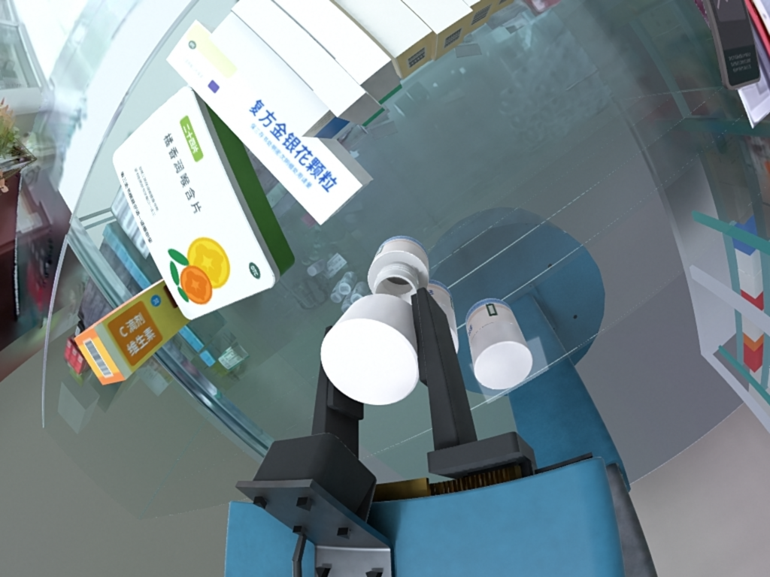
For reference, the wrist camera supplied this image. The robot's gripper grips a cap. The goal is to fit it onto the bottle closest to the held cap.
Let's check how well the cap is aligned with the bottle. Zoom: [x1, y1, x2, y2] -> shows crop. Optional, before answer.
[310, 230, 470, 390]
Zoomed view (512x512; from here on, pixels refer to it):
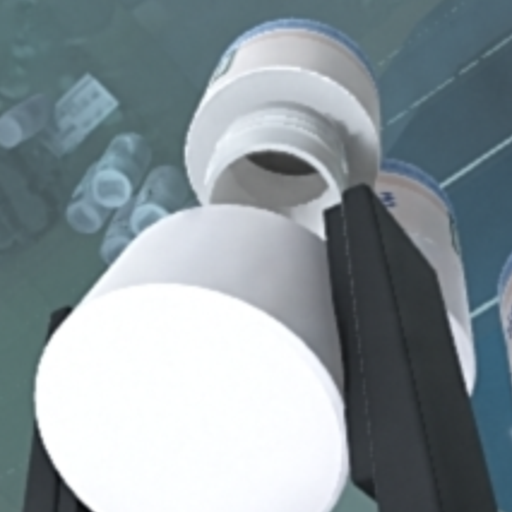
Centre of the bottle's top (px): (271, 208)
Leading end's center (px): (238, 335)
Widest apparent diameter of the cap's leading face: 281 px
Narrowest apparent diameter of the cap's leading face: 239 px
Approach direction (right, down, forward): [0.12, -0.40, 0.91]
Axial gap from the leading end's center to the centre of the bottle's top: 50 mm
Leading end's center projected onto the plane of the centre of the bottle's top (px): (271, 192)
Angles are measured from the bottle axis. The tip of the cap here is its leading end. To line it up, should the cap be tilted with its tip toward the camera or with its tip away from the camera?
Tilt it 2° with its tip toward the camera.
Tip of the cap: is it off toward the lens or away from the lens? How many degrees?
Away from the lens, 2°
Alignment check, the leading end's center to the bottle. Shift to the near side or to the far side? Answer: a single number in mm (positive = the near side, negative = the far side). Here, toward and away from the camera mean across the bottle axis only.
-3
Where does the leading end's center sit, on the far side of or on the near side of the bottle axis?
Near side
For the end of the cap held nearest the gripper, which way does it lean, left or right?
left
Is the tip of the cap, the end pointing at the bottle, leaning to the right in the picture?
Yes
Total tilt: 8°
